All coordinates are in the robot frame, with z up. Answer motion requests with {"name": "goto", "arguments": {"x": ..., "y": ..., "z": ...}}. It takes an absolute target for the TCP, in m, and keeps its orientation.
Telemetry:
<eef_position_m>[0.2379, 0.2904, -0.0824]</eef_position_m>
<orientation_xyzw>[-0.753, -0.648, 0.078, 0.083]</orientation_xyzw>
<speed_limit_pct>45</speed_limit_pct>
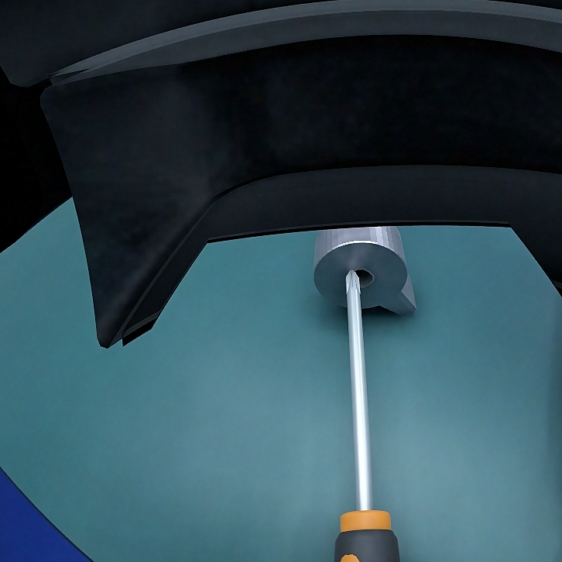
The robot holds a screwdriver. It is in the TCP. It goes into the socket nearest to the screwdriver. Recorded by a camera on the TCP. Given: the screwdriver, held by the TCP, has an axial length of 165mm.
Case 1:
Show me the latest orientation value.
[-0.753, -0.648, 0.078, 0.083]
